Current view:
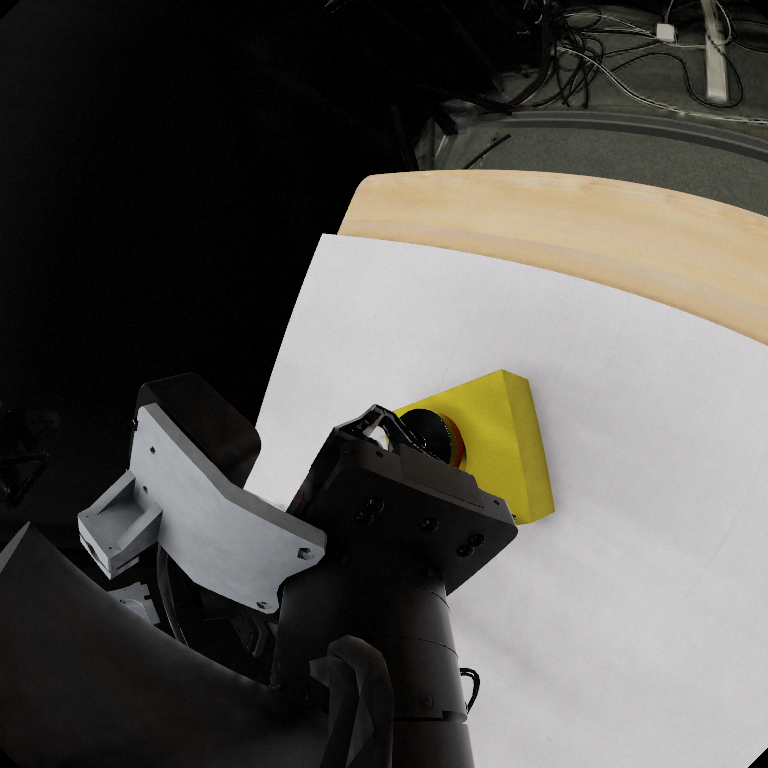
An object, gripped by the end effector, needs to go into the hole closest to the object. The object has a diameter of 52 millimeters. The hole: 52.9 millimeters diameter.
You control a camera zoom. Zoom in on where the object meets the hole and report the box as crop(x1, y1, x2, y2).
crop(340, 360, 520, 540)
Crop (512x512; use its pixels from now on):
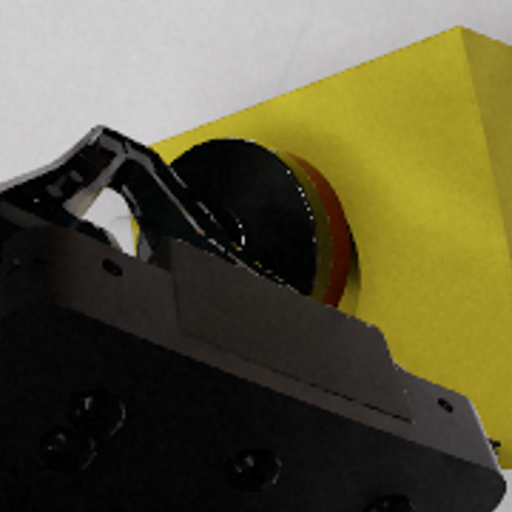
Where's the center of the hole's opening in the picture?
[266, 279]
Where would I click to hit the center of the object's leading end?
[262, 252]
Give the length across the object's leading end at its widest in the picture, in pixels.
207
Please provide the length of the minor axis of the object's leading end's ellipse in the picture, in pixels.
167
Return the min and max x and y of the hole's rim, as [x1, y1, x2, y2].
[183, 168, 360, 389]
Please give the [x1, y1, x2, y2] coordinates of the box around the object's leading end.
[183, 148, 350, 355]
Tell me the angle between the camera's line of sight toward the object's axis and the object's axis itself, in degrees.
36
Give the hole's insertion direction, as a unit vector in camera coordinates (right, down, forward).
[0.71, 0.14, 0.69]
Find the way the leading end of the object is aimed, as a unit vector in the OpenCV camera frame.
[0.69, 0.14, 0.71]
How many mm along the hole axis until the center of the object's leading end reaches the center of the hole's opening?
1 mm
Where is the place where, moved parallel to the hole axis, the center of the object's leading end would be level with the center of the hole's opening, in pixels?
[264, 252]
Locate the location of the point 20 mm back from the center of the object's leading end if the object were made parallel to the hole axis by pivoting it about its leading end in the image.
[207, 251]
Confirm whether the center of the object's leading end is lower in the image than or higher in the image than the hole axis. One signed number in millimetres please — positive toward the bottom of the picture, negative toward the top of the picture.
-6
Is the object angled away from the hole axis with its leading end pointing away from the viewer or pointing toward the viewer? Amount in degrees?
1° away
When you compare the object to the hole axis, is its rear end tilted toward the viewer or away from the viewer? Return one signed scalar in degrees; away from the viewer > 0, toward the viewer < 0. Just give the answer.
-1
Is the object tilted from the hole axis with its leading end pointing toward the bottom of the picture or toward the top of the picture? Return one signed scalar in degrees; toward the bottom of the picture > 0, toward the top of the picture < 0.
-1
